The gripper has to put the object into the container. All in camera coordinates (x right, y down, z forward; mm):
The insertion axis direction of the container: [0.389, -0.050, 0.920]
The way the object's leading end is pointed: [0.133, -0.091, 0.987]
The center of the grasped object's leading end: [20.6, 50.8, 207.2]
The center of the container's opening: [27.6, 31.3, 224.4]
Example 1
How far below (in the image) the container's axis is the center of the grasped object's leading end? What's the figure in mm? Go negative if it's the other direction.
18.5

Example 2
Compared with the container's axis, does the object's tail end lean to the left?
No

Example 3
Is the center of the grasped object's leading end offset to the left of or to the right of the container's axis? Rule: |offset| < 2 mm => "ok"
ok

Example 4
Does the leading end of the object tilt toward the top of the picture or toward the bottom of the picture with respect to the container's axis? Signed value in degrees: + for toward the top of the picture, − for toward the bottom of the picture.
2
